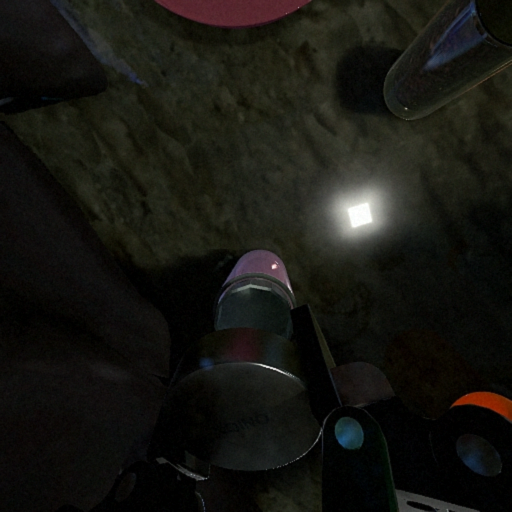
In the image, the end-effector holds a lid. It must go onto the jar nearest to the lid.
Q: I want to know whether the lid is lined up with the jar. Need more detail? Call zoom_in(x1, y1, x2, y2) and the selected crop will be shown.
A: zoom_in(100, 222, 390, 512)
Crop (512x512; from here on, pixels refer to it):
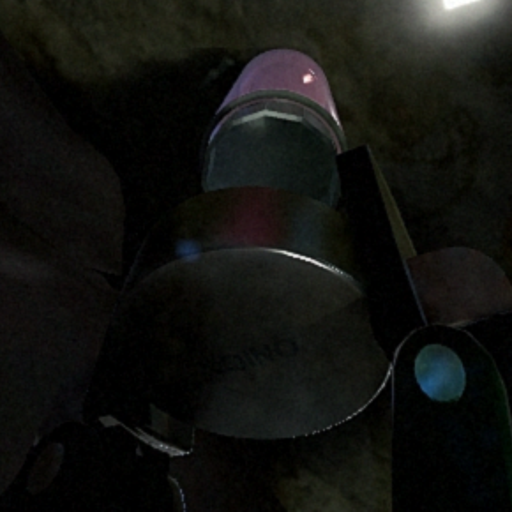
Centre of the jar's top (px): (271, 179)
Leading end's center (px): (257, 284)
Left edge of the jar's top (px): (201, 169)
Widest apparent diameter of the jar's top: 141 px
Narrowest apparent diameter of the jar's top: 131 px
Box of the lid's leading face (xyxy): [136, 185, 379, 365]
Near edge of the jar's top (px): (280, 111)
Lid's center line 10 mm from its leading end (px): (251, 339)
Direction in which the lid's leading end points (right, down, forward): [0.04, -0.37, 0.93]
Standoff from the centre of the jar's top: 36.6 mm
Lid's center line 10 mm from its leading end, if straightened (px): (251, 329)
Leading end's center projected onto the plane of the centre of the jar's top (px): (270, 187)
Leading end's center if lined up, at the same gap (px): (258, 272)
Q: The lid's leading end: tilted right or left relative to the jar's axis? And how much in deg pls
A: 2° left
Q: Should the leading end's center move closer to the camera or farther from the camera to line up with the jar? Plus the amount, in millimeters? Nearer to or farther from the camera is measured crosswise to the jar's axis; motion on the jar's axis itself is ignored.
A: 2.5 mm closer
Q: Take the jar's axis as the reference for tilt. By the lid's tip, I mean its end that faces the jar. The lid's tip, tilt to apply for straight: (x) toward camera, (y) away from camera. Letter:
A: y
